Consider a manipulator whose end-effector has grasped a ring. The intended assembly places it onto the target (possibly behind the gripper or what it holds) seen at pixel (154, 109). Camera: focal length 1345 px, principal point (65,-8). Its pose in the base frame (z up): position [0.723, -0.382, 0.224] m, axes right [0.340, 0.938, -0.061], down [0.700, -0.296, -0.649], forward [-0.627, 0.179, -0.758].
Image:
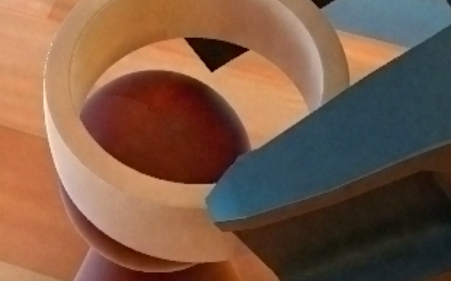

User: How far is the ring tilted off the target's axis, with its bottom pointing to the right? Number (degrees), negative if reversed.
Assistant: 0
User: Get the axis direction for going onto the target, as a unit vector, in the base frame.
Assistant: [0.00, 0.00, -1.00]
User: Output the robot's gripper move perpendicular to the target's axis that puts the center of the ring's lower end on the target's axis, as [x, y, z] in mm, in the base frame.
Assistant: [-8.5, -2.7, 0.0]
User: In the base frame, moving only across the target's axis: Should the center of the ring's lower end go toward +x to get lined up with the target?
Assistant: No
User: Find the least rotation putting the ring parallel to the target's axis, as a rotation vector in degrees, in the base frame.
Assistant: [-1, -3, 0]
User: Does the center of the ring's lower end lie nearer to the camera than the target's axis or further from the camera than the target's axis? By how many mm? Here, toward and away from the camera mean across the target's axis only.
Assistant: 6.7 mm nearer
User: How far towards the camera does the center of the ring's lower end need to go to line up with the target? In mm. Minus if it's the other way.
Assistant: -6.7
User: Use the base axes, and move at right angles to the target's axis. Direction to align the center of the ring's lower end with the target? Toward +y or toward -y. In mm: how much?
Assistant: 2.7 mm -y
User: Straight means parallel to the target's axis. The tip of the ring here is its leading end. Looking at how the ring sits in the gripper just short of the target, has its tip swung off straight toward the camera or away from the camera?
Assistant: Its tip has swung 3° away from the camera.
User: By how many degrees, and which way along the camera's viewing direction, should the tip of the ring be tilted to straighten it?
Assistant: 3° toward the camera
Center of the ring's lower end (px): (194,133)
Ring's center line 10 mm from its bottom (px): (195,95)
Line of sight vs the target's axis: 36°
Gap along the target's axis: 3.6 mm
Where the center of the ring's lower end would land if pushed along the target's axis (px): (194,147)
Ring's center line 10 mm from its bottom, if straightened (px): (195,92)
